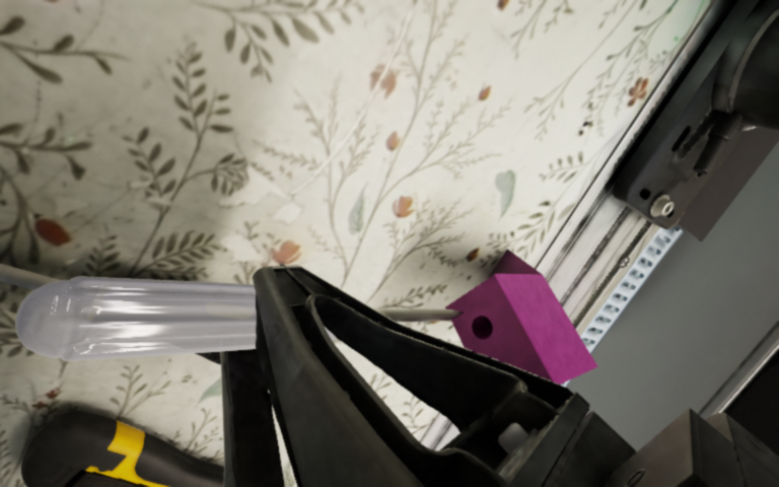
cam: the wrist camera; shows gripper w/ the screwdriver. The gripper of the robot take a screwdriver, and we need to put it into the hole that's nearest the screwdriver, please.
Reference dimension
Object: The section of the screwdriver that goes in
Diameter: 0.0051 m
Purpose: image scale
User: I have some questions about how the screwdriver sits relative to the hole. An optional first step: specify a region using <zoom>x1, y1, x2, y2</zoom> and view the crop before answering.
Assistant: <zoom>390, 270, 520, 400</zoom>
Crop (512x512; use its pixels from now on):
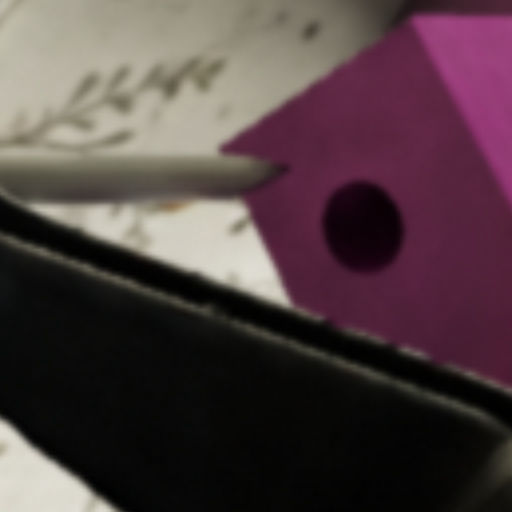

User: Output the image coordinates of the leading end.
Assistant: (273, 177)

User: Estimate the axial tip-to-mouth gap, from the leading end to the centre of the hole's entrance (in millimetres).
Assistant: 11 mm

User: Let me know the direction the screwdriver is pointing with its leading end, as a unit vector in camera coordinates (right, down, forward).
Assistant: [0.67, 0.12, 0.74]

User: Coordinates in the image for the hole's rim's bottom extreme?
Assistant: (370, 274)

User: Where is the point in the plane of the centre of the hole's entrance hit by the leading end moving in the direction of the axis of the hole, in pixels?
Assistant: (327, 171)

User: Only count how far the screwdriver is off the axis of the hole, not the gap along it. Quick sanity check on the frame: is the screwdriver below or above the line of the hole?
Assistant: Above

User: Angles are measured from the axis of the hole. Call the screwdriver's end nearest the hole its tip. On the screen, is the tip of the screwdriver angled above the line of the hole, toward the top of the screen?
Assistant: No

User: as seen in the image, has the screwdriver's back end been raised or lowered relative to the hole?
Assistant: it's been raised.

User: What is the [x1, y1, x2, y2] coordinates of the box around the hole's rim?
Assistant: [322, 180, 403, 274]

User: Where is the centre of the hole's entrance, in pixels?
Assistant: (362, 227)

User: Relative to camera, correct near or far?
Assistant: Near

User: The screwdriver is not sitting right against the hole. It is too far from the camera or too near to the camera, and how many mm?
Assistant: Too far from the camera, by 3 mm.

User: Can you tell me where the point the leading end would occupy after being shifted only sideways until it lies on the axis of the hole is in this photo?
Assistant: (308, 235)

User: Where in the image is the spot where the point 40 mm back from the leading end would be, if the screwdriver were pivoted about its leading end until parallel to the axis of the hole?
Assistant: (30, 204)
